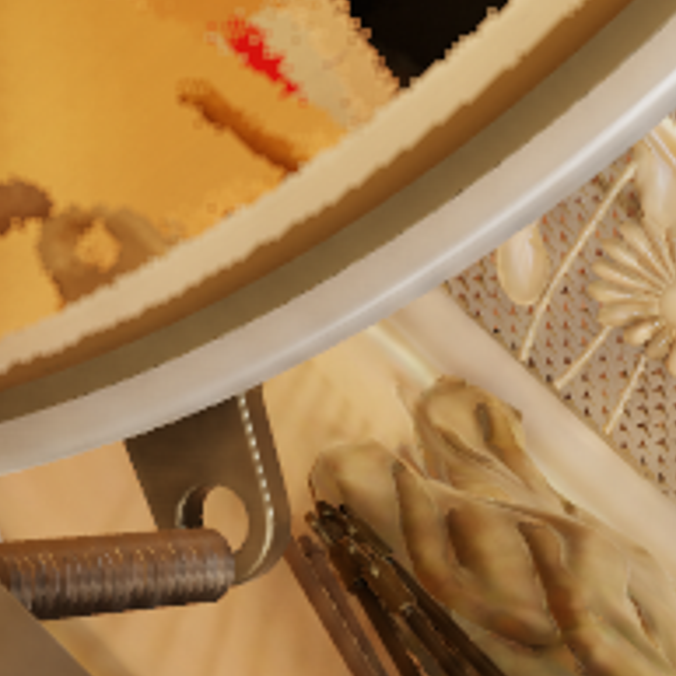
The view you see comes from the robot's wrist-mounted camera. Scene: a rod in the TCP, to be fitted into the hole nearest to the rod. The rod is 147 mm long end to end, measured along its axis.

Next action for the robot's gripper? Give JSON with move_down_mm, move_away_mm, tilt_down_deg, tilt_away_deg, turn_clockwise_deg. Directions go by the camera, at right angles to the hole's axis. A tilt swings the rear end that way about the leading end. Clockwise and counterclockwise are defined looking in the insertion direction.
{"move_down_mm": -3.5, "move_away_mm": 5.4, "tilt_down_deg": 6, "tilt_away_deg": -13, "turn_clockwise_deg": 0}

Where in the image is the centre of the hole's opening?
[213, 522]

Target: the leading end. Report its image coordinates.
[213, 564]

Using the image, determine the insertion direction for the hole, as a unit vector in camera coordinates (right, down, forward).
[0.50, 0.04, 0.87]

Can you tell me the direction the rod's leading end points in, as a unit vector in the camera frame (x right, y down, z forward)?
[0.70, 0.08, 0.71]

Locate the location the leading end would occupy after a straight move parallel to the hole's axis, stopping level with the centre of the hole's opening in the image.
[274, 547]

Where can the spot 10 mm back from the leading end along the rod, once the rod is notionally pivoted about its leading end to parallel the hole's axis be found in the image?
[155, 579]
